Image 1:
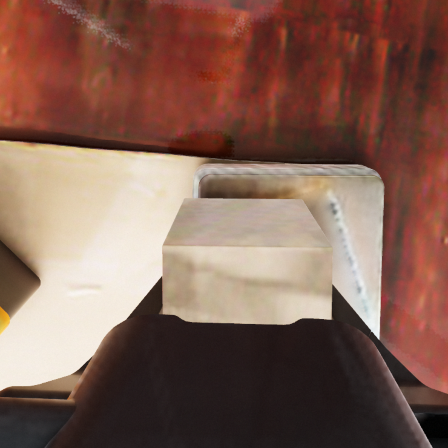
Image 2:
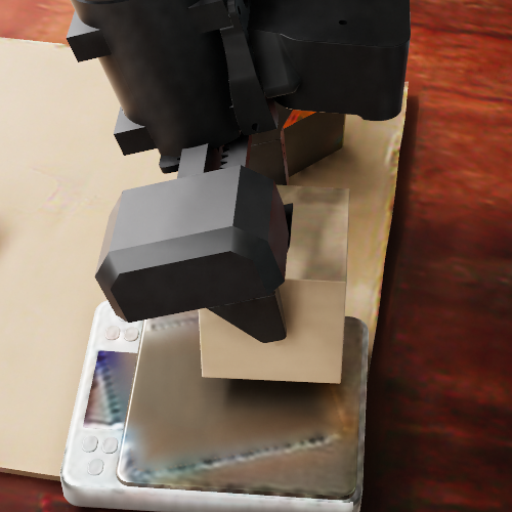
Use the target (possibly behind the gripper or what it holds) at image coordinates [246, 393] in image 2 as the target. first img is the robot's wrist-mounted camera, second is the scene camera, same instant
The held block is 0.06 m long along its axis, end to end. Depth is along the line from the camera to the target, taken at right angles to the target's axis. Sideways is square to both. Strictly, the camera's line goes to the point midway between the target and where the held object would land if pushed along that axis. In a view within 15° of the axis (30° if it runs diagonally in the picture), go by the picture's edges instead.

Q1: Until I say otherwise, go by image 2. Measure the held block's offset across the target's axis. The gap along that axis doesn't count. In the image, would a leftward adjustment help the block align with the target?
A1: Yes
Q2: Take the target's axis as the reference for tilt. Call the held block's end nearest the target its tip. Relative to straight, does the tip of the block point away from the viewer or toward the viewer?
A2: toward
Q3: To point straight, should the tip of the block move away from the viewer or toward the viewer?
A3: away
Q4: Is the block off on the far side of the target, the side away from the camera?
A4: Yes
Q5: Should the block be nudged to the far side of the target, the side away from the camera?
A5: No
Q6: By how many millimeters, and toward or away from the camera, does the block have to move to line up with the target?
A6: 26.6 mm toward the camera.
